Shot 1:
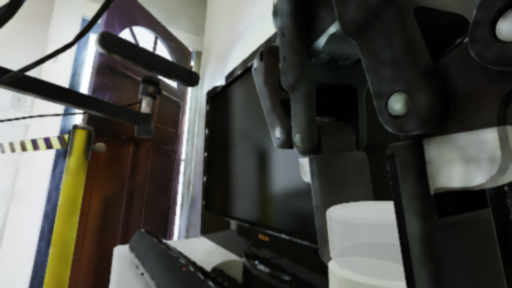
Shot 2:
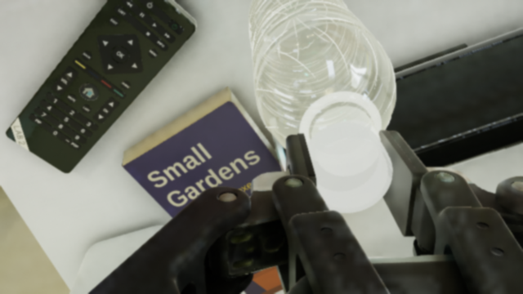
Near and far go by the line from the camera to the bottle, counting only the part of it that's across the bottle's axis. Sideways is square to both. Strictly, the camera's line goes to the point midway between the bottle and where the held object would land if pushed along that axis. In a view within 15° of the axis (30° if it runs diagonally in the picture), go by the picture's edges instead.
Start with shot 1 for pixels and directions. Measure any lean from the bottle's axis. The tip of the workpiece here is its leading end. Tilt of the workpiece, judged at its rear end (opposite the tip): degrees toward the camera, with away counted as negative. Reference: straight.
6°

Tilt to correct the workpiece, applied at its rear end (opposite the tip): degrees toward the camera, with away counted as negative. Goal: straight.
-6°

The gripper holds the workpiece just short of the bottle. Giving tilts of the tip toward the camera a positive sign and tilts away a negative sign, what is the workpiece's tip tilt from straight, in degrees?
-6°

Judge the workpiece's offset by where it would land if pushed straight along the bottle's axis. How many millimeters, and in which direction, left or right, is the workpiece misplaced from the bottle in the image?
3.3 mm, right

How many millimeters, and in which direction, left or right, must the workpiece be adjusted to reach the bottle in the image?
3.3 mm, left

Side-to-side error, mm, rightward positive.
3.3 mm

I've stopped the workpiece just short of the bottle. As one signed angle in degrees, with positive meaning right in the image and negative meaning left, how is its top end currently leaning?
-4°
